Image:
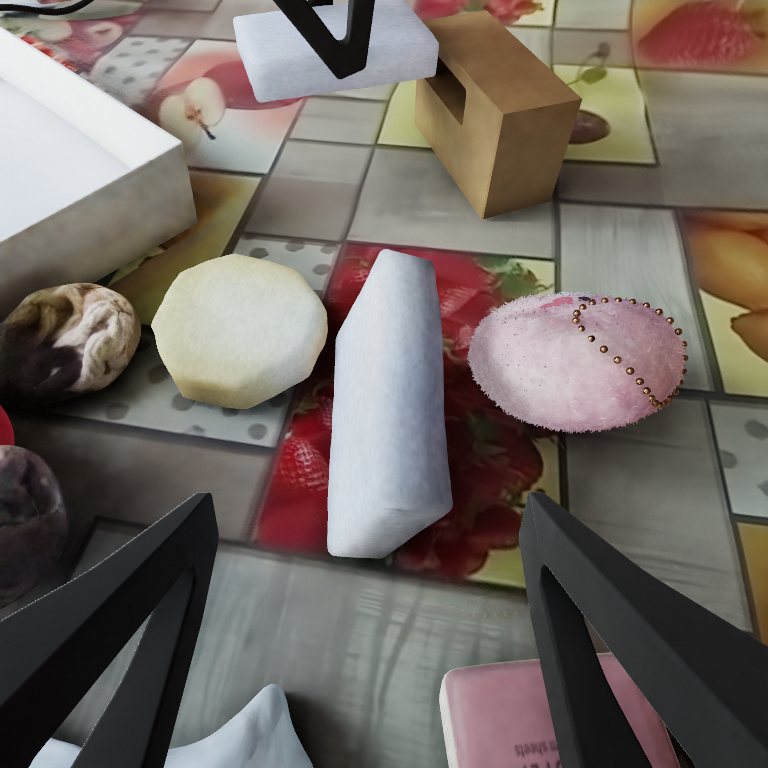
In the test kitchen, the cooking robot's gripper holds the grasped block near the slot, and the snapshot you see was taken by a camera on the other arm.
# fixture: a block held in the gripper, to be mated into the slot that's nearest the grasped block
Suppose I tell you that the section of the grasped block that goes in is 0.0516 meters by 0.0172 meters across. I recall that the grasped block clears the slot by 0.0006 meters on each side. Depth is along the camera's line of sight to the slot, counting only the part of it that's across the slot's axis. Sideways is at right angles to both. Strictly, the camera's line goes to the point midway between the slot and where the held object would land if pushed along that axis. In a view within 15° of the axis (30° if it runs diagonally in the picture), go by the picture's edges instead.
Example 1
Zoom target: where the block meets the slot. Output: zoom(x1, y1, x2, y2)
zoom(240, 0, 600, 360)
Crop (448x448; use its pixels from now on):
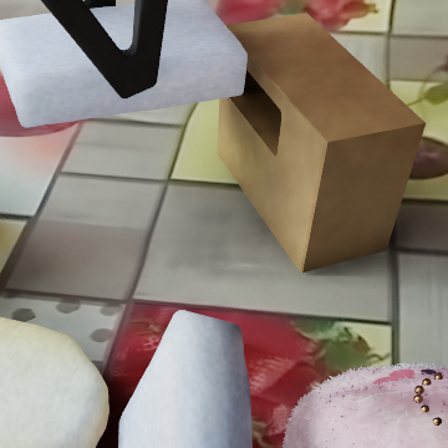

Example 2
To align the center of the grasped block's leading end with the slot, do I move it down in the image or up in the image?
down

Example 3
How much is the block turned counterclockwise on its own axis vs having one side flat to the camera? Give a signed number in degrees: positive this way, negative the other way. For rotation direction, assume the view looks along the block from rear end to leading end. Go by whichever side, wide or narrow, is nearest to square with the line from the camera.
-25

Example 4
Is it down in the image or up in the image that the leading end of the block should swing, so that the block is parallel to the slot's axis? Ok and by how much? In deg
up, 1°

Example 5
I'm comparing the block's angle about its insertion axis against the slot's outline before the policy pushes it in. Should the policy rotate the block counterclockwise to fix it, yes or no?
Yes.

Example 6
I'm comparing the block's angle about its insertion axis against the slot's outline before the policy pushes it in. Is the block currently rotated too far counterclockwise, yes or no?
No.
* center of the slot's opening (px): [253, 103]
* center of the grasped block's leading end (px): [224, 44]
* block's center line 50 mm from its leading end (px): [105, 59]
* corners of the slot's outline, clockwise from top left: [230, 51], [282, 111], [276, 158], [228, 96]
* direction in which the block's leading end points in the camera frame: [0.94, -0.26, 0.20]
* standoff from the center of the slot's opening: 6.3 mm
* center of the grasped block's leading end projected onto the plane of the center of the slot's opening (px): [238, 41]
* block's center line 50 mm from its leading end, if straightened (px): [105, 62]
